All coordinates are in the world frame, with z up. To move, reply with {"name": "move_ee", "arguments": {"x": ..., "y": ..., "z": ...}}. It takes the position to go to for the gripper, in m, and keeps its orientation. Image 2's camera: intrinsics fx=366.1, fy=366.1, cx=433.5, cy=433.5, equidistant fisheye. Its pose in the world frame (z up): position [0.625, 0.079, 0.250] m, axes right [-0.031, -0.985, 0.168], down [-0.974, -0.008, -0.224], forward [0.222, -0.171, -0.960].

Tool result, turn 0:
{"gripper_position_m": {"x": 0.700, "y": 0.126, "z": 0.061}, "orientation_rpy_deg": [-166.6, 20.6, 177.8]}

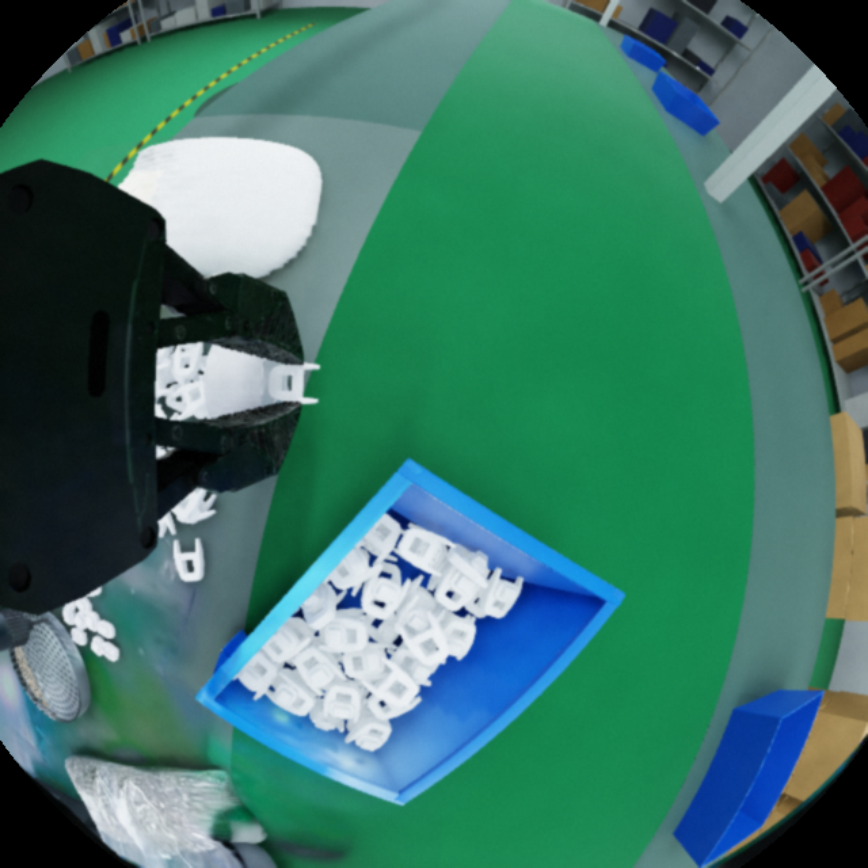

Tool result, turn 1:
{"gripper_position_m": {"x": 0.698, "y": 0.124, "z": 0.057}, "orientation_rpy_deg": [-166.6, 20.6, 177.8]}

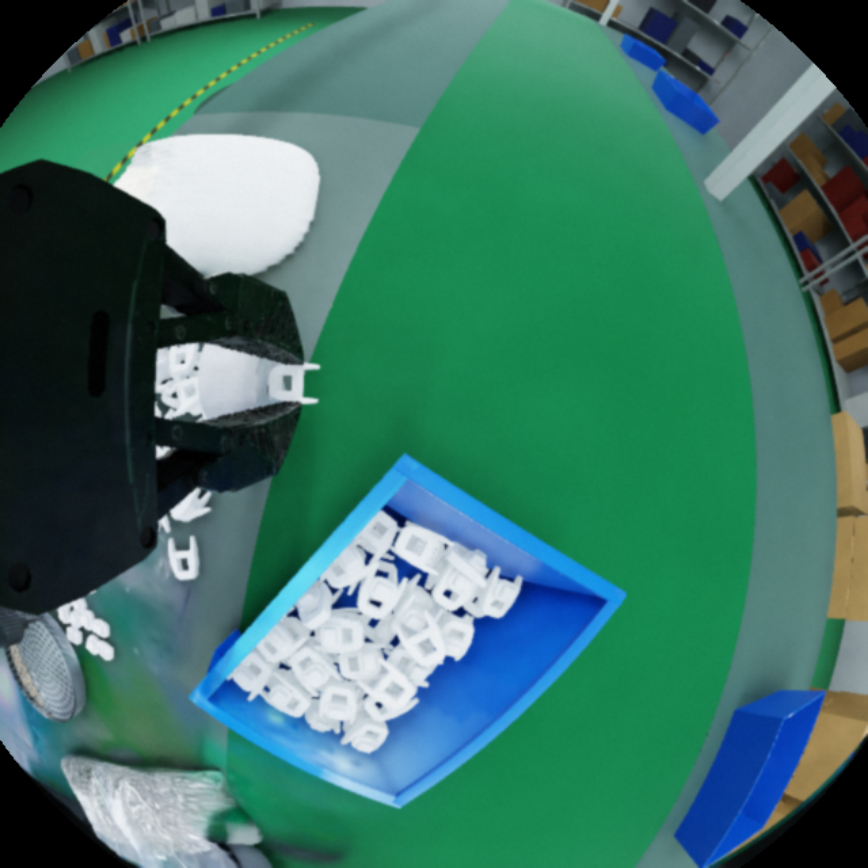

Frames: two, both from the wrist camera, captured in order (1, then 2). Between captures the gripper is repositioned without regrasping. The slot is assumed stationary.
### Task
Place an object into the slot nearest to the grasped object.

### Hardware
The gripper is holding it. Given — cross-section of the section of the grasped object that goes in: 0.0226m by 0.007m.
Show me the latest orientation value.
[-166.6, 20.6, 177.8]
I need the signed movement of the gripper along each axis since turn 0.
{"x": -0.002, "y": -0.002, "z": -0.004}
